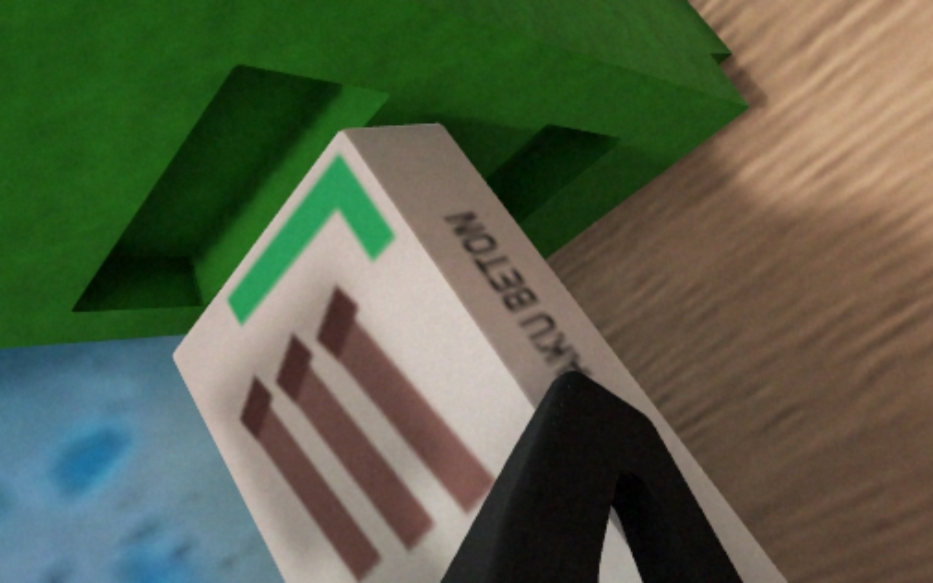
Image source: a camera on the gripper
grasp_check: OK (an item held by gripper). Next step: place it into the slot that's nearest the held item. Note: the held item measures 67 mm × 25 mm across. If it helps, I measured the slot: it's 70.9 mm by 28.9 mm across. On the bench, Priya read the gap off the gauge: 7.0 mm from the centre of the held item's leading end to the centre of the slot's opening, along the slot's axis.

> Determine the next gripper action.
Tilt the item's back end 11 deg left and 4 deg closer to the camera, pivoting on its leading end. Move the item 11.6 mm left and 8.4 mm closer to the camera. Then push it straight in.
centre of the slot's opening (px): (216,212)
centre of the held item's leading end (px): (295,246)
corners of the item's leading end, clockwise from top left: (339,125), (441,120), (266,325), (169,355)
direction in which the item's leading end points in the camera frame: [-0.52, -0.77, 0.36]
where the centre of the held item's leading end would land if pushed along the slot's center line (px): (284,214)
